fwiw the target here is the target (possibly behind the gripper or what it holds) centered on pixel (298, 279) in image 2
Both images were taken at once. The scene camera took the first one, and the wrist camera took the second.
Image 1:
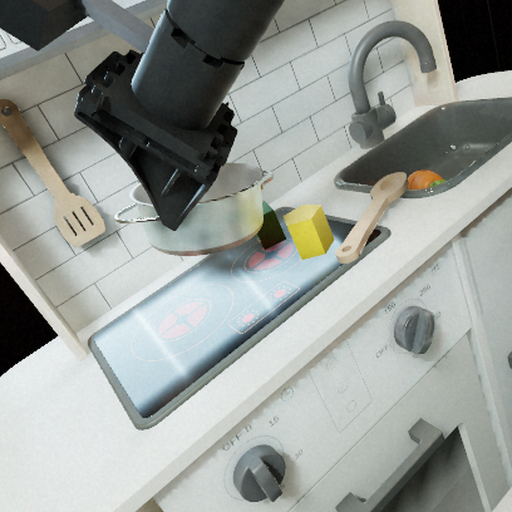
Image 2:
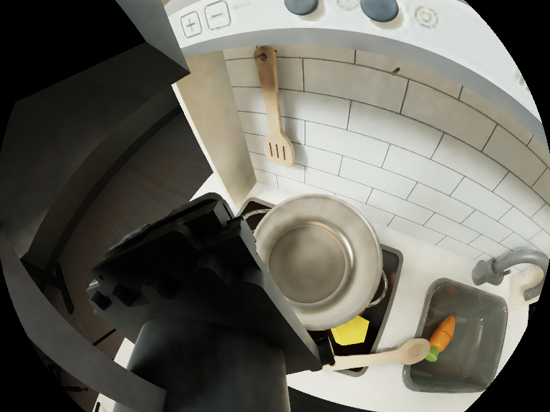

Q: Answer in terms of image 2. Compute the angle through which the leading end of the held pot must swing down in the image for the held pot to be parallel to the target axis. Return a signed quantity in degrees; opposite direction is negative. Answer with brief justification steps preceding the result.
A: Leading end at [308, 264]
50 mm back along its center line: [320, 259]
If it were straight, that would be at [310, 247]
The difference has a component of 11.9 px down in the image
At about 1.09 px/mm, that's 11.9 / 1.09 = 10.9 mm
Its upper end leans asin(10.9 / 50) = 13° that way, so its leading end points up in the image
So: 13
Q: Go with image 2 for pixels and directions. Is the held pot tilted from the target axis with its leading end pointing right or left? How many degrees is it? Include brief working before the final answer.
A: Leading end at [308, 264]
50 mm back along its center line: [320, 259]
If it were straight, that would be at [310, 247]
The difference has a component of 9.3 px right
At about 1.16 px/mm, that's 9.3 / 1.16 = 8.0 mm
Its upper end leans asin(8.0 / 50) = 9° that way, so its leading end points left
So: Left, 9°
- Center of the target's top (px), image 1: [230, 287]
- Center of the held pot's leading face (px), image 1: [207, 233]
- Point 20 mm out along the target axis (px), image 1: [221, 271]
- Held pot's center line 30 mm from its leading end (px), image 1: [201, 204]
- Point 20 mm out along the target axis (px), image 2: [298, 276]
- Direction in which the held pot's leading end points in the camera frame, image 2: [-0.04, 0.37, 0.93]
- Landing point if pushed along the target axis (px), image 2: [306, 276]
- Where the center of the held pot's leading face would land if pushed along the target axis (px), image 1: [232, 280]
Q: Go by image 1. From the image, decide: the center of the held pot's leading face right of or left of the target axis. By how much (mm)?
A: Right, 5.1 mm
